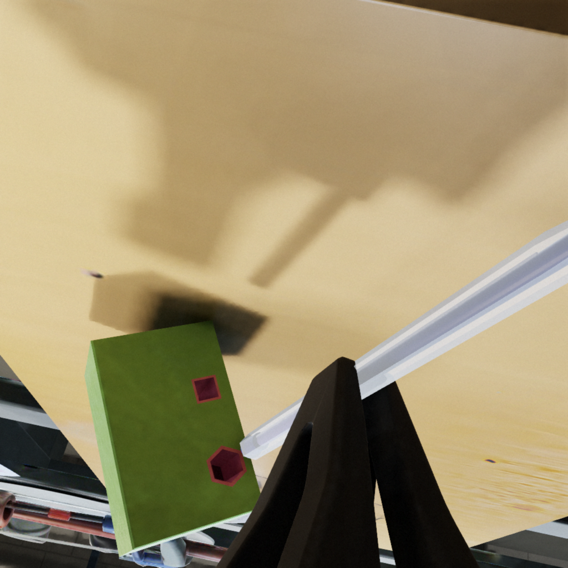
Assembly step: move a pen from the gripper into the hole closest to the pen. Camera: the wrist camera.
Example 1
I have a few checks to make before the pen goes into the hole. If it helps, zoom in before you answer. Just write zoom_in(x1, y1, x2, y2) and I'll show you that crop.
zoom_in(200, 390, 310, 500)
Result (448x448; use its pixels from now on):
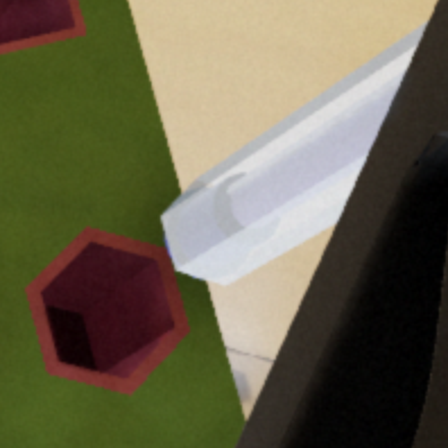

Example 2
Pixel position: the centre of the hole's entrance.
(108, 309)

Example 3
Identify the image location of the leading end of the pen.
(204, 241)

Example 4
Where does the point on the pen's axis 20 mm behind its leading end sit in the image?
(307, 177)

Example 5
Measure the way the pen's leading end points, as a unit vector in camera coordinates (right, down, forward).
[-0.40, 0.44, 0.80]

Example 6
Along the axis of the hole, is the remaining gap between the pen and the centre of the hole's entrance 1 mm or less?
No

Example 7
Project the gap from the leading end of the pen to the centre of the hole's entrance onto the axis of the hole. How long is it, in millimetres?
22 mm

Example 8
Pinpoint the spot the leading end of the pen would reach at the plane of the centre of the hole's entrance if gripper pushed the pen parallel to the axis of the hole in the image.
(130, 294)

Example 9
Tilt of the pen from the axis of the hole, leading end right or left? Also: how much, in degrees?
4° left

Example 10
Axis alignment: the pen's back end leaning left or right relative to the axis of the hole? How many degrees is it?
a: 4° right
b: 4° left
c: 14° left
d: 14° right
a

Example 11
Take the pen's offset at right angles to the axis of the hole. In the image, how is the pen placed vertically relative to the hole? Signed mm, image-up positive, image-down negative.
+1 mm

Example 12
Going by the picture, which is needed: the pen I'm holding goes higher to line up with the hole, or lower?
lower

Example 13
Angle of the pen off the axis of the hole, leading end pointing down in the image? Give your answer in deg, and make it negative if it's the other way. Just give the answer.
1

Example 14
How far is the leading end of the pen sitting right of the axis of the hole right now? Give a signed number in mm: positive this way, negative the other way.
2

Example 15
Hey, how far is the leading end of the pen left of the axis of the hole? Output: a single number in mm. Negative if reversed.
-2

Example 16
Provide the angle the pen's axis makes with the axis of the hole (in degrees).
4
